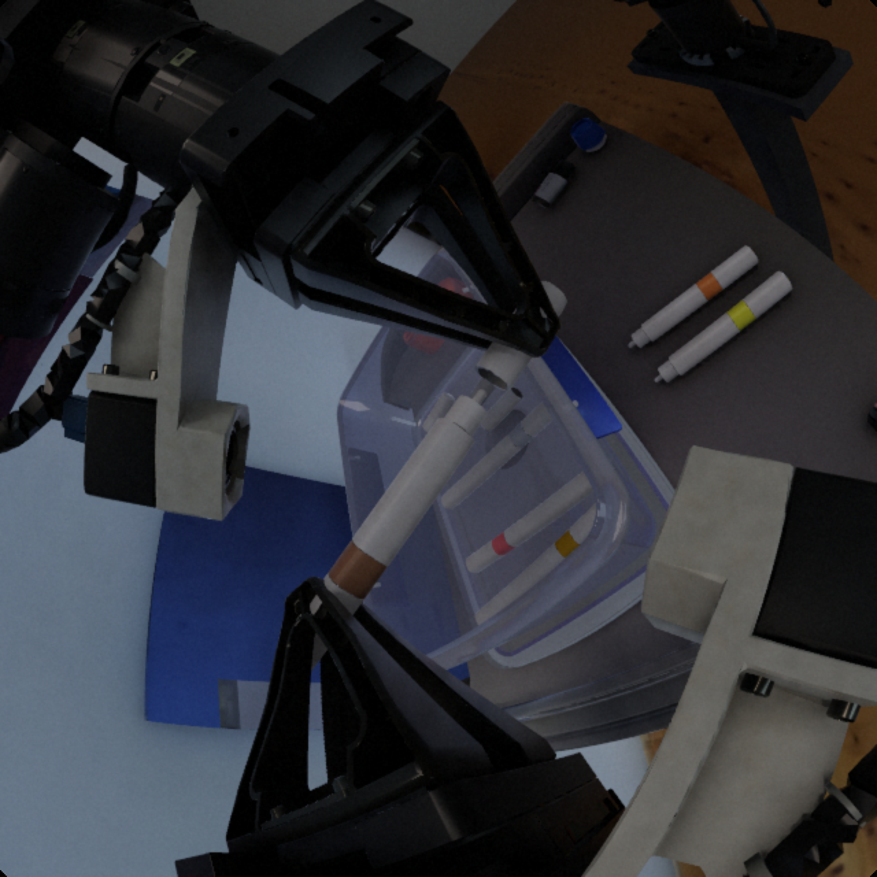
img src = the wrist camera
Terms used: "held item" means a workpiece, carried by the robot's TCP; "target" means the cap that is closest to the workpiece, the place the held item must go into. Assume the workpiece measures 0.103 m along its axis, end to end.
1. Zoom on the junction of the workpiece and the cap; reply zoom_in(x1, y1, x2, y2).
zoom_in(380, 350, 560, 530)
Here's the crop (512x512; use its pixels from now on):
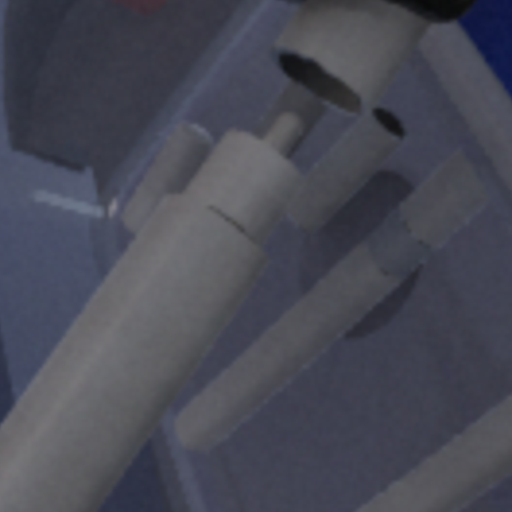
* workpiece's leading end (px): [296, 115]
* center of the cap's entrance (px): [319, 82]
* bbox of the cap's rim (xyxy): [278, 52, 361, 112]
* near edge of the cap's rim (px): [327, 72]
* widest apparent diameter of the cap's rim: 99 px
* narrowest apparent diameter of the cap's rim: 25 px
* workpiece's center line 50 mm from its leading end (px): [28, 495]
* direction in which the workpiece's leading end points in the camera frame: [0.57, -0.80, 0.18]
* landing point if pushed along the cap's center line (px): [319, 82]
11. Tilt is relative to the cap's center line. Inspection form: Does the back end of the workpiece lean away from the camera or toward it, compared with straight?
The back end leans 6° toward the camera.
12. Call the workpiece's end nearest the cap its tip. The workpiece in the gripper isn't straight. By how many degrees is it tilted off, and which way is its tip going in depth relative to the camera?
6°, tip away from the camera
